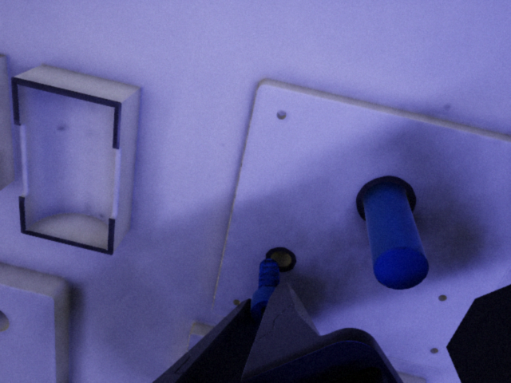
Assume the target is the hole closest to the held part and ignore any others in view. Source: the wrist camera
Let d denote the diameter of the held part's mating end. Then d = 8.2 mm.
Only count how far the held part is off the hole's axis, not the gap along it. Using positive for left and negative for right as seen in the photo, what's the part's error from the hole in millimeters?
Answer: +4.2 mm
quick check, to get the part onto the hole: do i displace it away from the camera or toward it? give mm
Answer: toward the camera, 1.9 mm
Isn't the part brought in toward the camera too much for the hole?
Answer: No
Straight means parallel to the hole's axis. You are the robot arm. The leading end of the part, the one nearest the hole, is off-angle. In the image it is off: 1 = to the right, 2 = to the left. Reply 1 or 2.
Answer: 2
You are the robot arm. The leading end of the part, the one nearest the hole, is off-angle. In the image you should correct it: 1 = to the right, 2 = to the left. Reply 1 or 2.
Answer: 1
